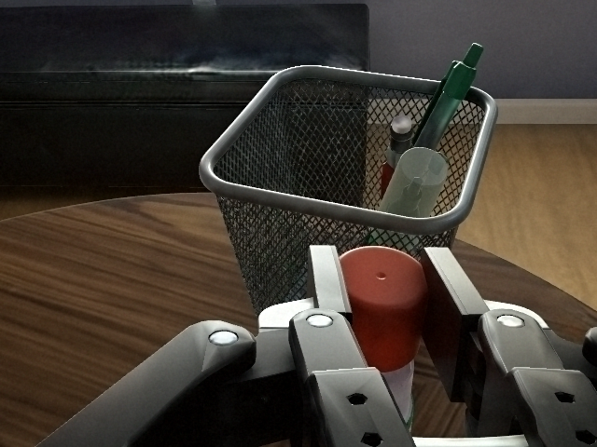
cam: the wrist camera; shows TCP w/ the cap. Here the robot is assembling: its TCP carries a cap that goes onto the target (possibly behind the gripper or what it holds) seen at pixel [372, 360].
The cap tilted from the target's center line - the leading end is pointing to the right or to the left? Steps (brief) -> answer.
Leading end at (370, 335)
20 mm back along its center line: (380, 280)
If it were straight, that would be at (374, 283)
The difference has a component of 6.2 px to the right
At about 4.02 px/mm, that's 6.2 / 4.02 = 1.5 mm
Its back end leans asin(1.5 / 20) = 4° that way, so its leading end points to the left
Answer: left
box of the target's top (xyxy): [330, 329, 414, 395]
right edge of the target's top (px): (414, 364)
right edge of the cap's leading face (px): (419, 342)
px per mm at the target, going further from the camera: 2.9
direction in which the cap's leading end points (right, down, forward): [-0.05, 0.80, 0.60]

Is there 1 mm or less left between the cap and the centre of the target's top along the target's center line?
no
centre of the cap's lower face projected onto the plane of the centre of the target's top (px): (369, 360)
